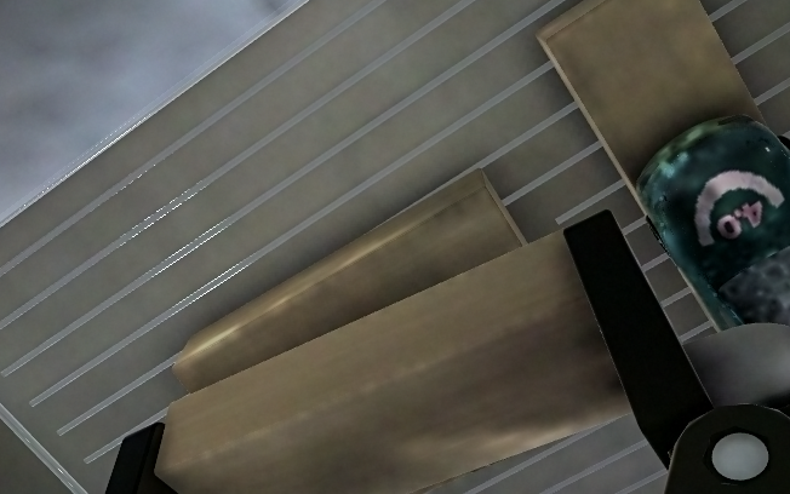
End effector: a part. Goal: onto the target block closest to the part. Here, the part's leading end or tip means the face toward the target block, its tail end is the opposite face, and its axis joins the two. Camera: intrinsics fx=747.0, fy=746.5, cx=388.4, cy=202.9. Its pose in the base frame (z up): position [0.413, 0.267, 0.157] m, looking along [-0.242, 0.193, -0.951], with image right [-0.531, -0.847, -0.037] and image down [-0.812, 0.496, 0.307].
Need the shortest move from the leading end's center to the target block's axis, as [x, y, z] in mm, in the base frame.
[-0.6, 11.2, 0.0]

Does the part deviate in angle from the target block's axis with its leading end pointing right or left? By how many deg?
Left, 4°

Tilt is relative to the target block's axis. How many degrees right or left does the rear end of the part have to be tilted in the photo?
4° left.

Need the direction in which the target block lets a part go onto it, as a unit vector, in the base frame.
[0.00, 0.00, -1.00]

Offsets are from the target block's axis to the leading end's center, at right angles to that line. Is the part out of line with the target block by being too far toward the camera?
Yes

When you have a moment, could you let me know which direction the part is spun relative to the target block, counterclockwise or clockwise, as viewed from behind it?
Clockwise

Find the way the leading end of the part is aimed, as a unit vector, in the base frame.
[0.26, -0.12, -0.96]

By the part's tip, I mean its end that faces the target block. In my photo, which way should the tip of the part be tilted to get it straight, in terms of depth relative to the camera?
Away from the camera

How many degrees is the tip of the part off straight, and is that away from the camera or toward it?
16°, toward the camera

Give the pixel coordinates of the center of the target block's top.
x=353, y=330

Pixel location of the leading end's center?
x=395, y=367

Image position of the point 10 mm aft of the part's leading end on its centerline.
x=396, y=415

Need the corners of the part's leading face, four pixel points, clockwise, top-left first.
x=168, y=402, x=579, y=218, x=640, y=329, x=256, y=479

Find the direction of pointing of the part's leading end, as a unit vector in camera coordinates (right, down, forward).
[-0.01, -0.57, 0.82]

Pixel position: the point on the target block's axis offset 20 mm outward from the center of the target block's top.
x=343, y=383

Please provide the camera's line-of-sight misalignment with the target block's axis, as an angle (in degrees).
28°

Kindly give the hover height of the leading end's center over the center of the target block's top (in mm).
25 mm

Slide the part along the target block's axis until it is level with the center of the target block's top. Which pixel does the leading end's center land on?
x=399, y=301
